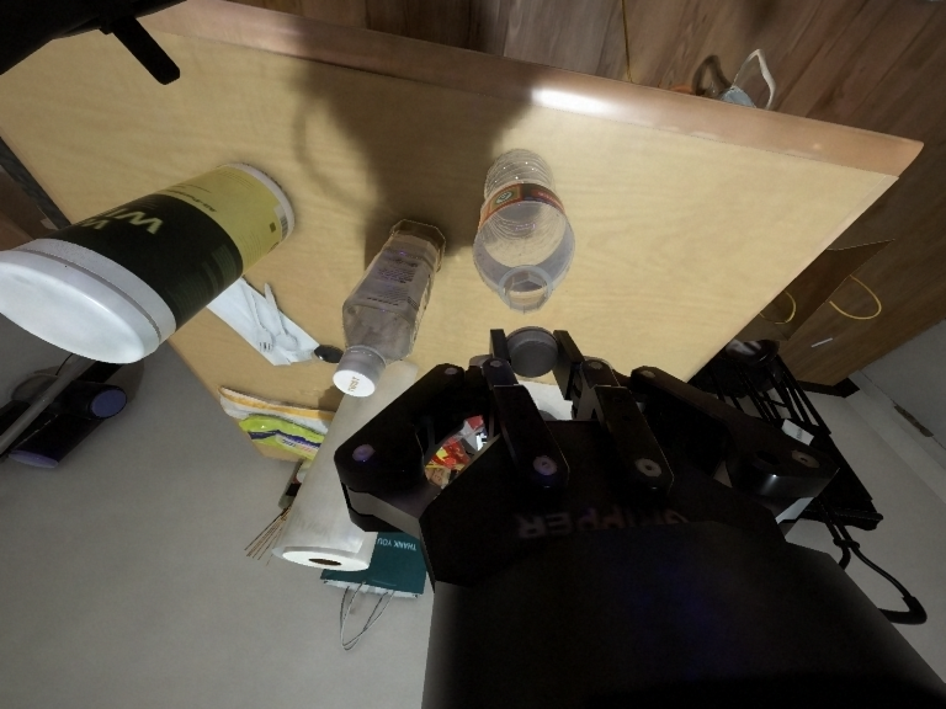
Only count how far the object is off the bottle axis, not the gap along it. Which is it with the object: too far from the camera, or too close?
Too far from the camera, 16 mm.

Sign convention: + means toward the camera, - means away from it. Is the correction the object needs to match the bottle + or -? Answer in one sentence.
The correction is +.

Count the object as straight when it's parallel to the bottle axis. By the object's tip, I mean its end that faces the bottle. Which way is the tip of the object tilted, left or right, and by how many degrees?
Left, 5.7 degrees

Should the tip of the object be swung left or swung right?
It should be swung right.

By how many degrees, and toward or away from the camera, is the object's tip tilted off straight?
8.7 degrees, away from the camera.
